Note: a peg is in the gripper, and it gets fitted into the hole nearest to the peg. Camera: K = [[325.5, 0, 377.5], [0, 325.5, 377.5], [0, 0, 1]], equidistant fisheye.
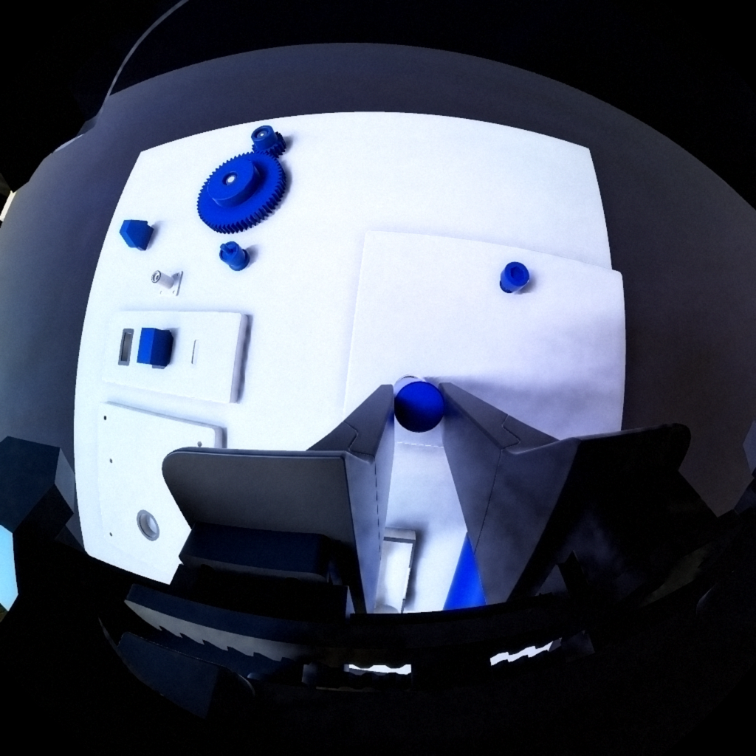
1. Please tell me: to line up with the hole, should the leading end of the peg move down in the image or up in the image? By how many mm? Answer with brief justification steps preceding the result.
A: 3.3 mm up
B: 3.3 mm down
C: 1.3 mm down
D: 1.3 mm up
Leading end at (408, 394), hole at (411, 392)
Gap along the axis ≈ 3.6 mm
Pushed straight in, it lands at (408, 394)
Its miss has a component of 2.9 px down in the image
Scale that way ≈ 2.15 px/mm
Offset = 2.9 / 2.15 = 1.3 mm
So: D

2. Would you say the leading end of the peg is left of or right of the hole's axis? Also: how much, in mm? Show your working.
Leading end at (408, 394), hole at (411, 392)
Gap along the axis ≈ 3.6 mm
Pushed straight in, it lands at (408, 394)
Its miss has a component of 3.2 px left
Scale that way ≈ 2.14 px/mm
Offset = 3.2 / 2.14 = 1.5 mm
So: 1.5 mm left

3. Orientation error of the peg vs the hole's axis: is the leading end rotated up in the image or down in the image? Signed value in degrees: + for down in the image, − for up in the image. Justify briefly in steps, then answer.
Leading end at (408, 394)
30 mm back along its center line: (414, 401)
If it were straight, that would be at (409, 394)
The difference has a component of 6.8 px down in the image
At about 2.76 px/mm, that's 6.8 / 2.76 = 2.5 mm
Its back end leans asin(2.5 / 30) = 5° that way, so its leading end points up in the image
So: -5

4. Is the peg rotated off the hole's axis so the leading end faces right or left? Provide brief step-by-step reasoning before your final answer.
Leading end at (408, 394)
30 mm back along its center line: (414, 401)
If it were straight, that would be at (409, 394)
The difference has a component of 4.2 px right
At about 2.75 px/mm, that's 4.2 / 2.75 = 1.5 mm
Its back end leans asin(1.5 / 30) = 3° that way, so its leading end points left
So: left

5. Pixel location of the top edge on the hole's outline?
(411, 373)

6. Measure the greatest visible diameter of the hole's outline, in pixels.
36

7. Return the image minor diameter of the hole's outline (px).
35

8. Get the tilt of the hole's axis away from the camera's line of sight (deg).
2

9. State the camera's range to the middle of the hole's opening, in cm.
15.2 cm

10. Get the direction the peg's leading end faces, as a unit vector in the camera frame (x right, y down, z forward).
[0.02, -0.03, 1.00]

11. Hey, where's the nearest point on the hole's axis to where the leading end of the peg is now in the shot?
(411, 391)
